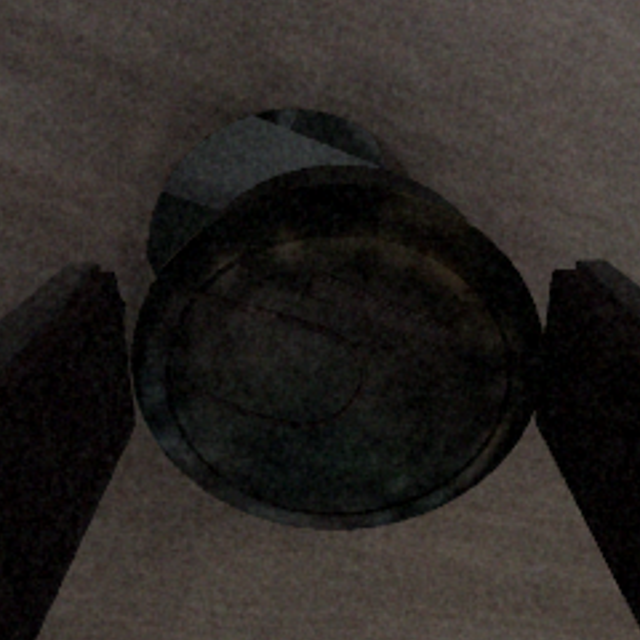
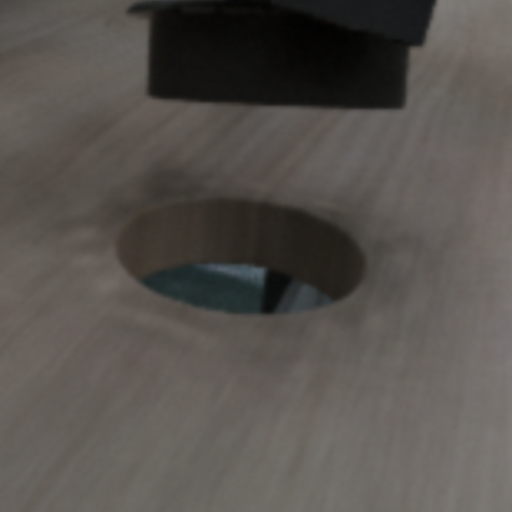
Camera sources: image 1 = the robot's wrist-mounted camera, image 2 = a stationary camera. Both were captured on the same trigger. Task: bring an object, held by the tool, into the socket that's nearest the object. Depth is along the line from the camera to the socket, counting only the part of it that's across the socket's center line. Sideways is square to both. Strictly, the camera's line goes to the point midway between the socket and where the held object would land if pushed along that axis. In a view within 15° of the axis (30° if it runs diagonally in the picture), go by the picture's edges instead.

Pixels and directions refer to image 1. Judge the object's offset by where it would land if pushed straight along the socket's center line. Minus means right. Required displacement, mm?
1.6 mm
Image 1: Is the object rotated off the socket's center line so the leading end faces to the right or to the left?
Right
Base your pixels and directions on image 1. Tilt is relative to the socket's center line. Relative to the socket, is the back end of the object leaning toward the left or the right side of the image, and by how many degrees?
Toward the left side, 14 degrees
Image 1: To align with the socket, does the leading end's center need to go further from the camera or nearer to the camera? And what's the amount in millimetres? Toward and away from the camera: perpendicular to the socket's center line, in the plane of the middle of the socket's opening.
Further, 2.3 mm
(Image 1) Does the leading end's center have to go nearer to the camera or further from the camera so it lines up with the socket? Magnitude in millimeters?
Further, 2.3 mm
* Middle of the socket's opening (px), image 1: (290, 256)
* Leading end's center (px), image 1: (339, 322)
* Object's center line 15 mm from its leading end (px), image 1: (341, 387)
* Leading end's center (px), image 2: (276, 100)
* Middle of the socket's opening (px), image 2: (241, 246)
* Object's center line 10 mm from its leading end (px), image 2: (279, 39)
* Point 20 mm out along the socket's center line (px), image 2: (253, 140)
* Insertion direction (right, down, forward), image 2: [-0.16, 0.87, 0.47]
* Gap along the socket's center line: 27.5 mm
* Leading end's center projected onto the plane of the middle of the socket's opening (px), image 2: (257, 248)
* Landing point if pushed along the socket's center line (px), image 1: (292, 239)
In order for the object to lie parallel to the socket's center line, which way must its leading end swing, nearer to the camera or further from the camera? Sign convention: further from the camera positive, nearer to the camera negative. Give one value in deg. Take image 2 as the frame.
+14
